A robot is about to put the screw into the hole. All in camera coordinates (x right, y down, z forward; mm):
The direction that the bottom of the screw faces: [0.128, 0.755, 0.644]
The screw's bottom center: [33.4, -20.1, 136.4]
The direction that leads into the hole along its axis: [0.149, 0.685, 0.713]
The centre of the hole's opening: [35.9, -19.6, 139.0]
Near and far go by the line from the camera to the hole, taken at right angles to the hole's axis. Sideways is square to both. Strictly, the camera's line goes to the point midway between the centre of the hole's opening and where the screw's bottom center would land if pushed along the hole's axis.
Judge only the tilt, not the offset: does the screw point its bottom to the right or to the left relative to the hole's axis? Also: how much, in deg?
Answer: 0°

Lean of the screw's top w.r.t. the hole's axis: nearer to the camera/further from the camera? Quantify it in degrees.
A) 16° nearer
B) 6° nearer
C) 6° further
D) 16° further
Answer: C

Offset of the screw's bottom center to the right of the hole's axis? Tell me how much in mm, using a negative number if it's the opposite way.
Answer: -1.8

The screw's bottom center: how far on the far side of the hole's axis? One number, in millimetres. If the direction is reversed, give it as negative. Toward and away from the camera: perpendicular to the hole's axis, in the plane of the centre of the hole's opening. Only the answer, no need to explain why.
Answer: -1.9
